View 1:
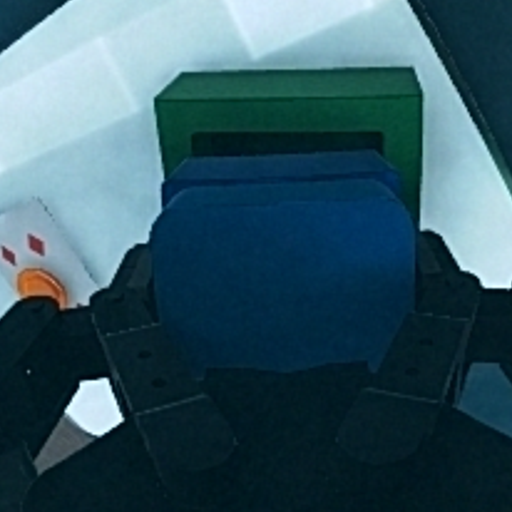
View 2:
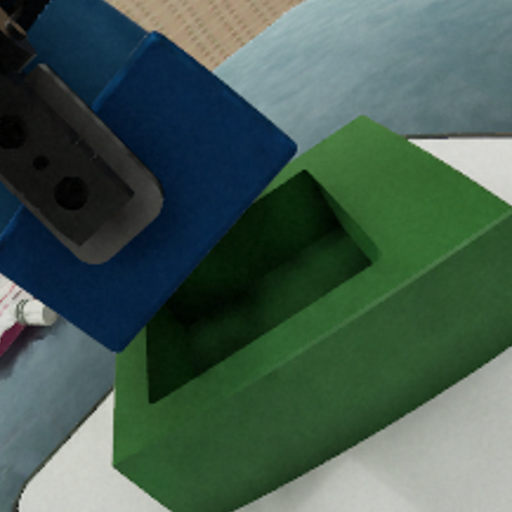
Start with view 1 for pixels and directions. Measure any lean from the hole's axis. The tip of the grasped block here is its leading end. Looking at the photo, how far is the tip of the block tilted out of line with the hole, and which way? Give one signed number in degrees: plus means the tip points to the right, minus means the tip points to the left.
-4°
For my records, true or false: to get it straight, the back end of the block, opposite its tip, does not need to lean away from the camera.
False
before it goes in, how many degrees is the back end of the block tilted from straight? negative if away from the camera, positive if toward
+16°
